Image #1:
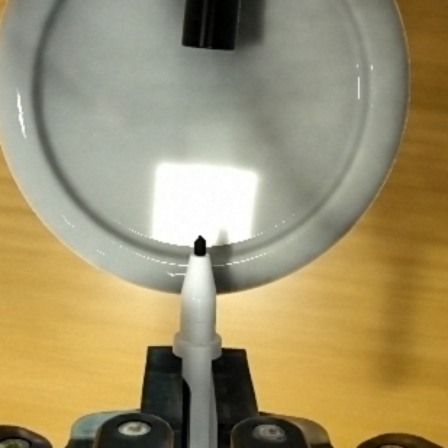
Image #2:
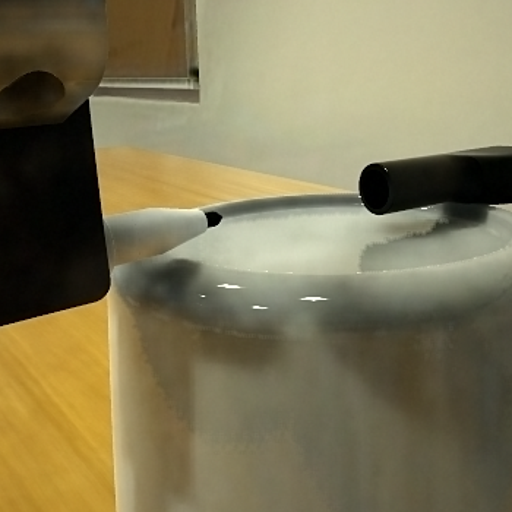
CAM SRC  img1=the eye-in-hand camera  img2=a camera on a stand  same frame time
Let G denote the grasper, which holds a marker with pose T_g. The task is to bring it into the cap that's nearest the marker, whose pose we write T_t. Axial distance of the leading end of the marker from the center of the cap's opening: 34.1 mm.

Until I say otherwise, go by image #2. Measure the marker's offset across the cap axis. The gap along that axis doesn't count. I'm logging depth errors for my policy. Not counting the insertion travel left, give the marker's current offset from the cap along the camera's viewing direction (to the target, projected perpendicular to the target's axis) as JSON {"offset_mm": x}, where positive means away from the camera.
{"offset_mm": -1.7}

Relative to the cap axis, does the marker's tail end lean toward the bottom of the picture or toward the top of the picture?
Down

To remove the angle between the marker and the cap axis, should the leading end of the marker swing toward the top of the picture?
No

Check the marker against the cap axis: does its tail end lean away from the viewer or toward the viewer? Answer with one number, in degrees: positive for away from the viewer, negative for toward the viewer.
-3

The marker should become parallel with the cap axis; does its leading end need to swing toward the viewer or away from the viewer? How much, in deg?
3° toward
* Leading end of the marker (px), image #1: (200, 234)
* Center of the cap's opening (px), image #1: (208, 48)
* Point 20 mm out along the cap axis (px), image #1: (198, 159)
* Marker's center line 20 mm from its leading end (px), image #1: (197, 331)
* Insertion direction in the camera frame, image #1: [0.09, -0.95, -0.29]
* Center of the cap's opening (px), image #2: (375, 189)
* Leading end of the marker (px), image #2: (222, 216)
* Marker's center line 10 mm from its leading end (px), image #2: (167, 228)
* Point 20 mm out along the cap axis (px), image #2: (288, 203)
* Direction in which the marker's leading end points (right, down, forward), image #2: [0.74, -0.22, 0.64]
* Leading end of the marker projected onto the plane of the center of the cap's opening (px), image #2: (381, 190)
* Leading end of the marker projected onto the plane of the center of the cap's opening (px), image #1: (217, 49)

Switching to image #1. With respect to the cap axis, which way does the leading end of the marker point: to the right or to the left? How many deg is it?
4° left

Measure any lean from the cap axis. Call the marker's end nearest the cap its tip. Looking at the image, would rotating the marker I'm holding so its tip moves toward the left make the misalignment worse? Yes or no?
Yes
